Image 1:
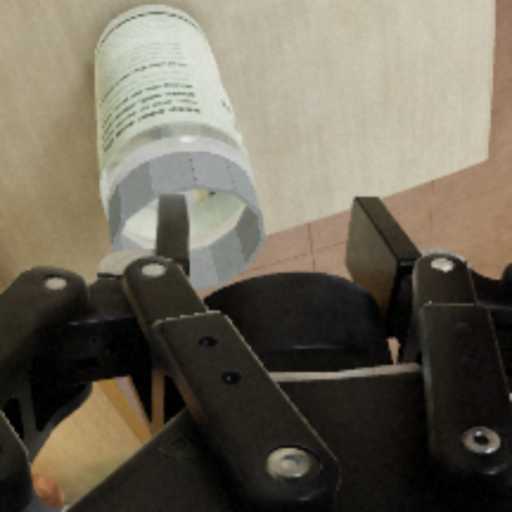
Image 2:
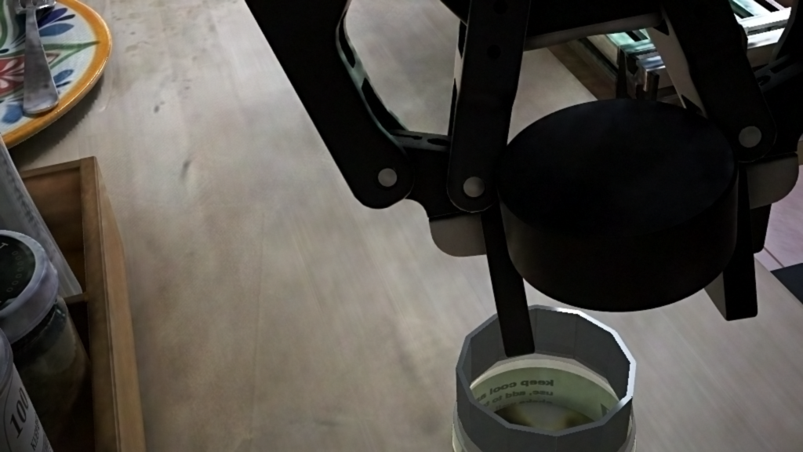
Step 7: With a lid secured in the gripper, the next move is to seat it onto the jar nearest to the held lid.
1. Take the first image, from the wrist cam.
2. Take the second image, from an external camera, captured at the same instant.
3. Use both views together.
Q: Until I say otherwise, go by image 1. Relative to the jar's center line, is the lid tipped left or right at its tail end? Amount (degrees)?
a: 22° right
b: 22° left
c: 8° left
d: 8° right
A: c
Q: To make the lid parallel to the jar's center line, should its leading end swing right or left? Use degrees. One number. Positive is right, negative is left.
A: -8
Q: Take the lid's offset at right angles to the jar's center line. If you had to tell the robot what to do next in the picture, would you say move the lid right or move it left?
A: I'd say move it left.
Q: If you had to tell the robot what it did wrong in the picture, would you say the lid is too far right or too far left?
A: I'd say it's too far right.
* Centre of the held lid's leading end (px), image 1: (279,335)
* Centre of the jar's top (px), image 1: (190,243)
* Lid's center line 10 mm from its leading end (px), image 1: (284,370)
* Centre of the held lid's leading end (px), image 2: (618,233)
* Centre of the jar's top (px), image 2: (546,365)
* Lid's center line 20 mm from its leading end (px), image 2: (613,161)
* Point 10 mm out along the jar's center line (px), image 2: (547,335)
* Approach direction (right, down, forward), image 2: [0.06, 0.79, 0.61]
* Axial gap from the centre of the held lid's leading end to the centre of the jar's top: 36.4 mm
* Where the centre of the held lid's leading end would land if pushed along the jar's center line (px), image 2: (605,351)
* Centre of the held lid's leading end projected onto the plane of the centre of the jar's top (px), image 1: (244,230)
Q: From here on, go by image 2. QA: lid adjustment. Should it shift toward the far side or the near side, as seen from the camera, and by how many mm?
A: Near side, 6.7 mm
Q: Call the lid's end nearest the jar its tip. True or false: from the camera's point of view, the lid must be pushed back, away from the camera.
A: False
